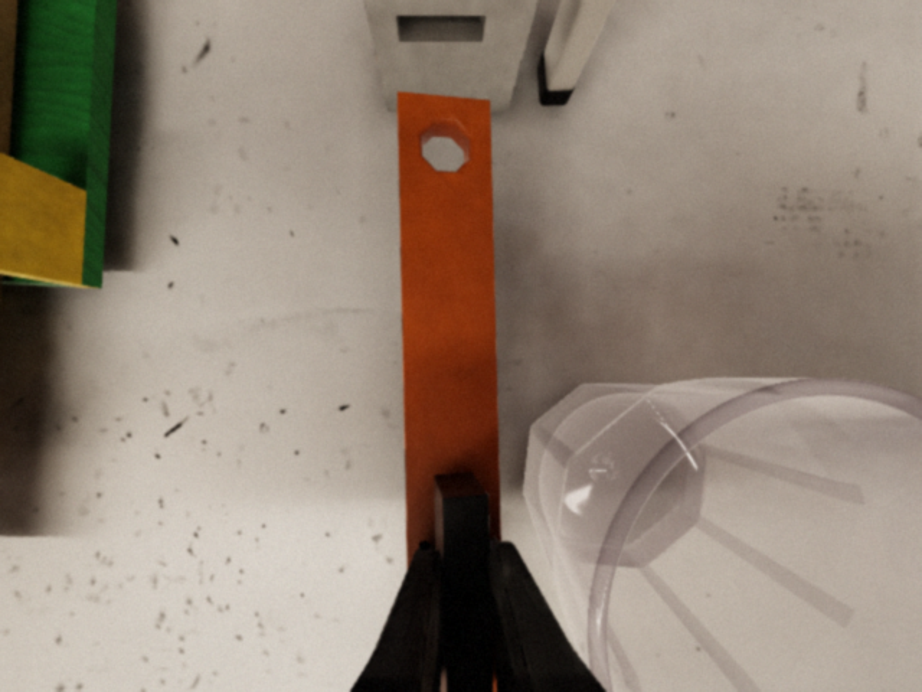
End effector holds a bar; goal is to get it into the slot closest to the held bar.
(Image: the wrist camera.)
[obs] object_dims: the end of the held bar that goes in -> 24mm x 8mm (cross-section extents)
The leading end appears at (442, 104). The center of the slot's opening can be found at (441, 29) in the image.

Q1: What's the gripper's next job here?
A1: Roll the bar 7° counterclockwise, as seen from its tail end. Move the bar 9.5 mm farther from the camera. Then push it straight in.
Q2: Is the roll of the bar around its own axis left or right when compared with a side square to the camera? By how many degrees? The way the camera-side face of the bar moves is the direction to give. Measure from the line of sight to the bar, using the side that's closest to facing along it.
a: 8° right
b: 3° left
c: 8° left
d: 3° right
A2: a
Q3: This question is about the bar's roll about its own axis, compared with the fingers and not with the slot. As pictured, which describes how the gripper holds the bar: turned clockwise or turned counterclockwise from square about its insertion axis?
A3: It's held turned clockwise from square.
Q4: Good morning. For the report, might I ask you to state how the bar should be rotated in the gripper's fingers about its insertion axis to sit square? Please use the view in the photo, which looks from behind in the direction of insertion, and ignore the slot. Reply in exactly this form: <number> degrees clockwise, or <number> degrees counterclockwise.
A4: 8 degrees counterclockwise
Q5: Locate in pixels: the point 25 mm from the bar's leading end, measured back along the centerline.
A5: (445, 198)
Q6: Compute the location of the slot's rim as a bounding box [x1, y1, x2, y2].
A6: [395, 15, 486, 41]
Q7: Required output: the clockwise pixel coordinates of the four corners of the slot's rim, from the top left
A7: (395, 15), (486, 15), (482, 41), (399, 41)
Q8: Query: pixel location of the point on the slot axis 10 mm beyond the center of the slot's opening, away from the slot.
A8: (442, 63)
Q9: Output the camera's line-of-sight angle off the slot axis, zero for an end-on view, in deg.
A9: 50
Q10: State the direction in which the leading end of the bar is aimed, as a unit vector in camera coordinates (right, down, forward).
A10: [-0.02, -1.00, 0.01]
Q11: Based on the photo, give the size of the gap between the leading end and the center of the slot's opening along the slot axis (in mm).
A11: 28.2
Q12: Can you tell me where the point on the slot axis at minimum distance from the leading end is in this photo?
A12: (444, 125)
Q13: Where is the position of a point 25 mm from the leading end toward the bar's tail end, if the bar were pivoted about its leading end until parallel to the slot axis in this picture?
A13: (446, 198)
